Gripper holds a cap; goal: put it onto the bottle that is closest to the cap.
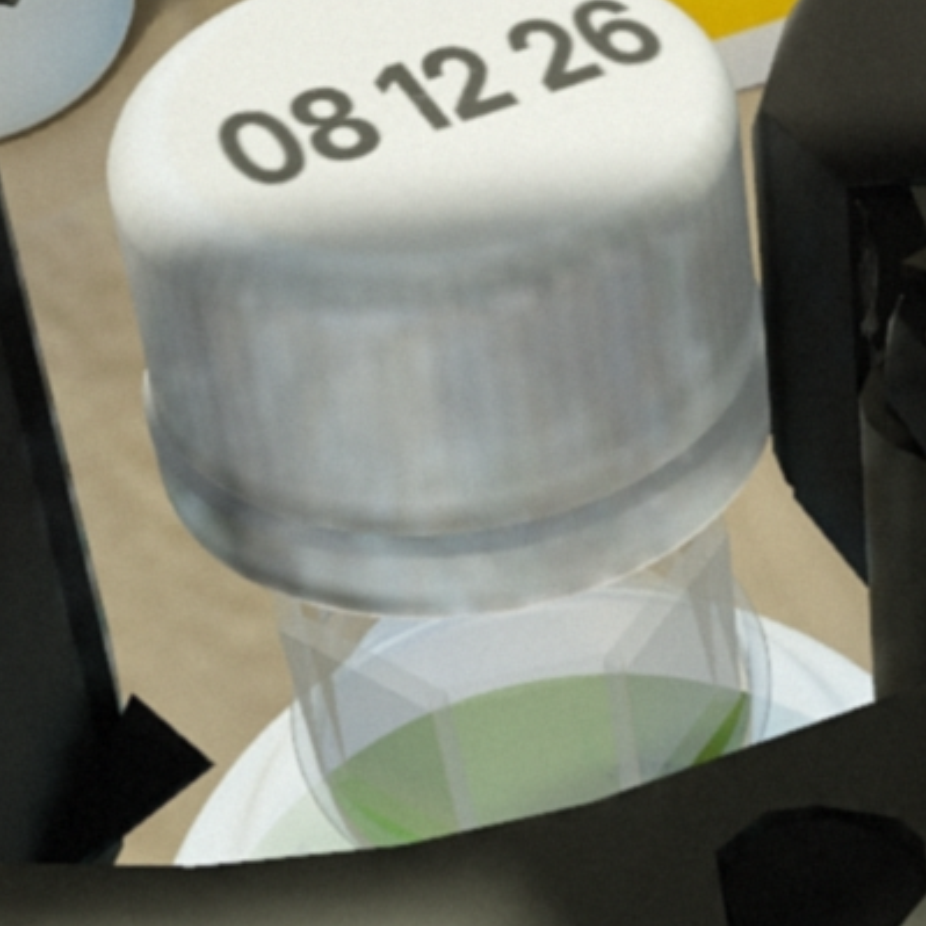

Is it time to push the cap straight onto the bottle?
No. Tilt the cap's rear end 11° toward the viewer, pivoting on its bottom. Shift the cap 0.002 m away from the viewer. Then guide it straight on.
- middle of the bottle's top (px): (489, 506)
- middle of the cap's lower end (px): (471, 428)
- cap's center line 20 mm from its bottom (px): (422, 112)
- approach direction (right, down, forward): [0.04, 0.63, 0.77]
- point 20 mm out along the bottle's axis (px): (444, 267)
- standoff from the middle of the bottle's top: 0.009 m
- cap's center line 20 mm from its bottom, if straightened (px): (422, 165)
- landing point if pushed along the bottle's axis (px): (491, 530)
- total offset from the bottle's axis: 0.002 m
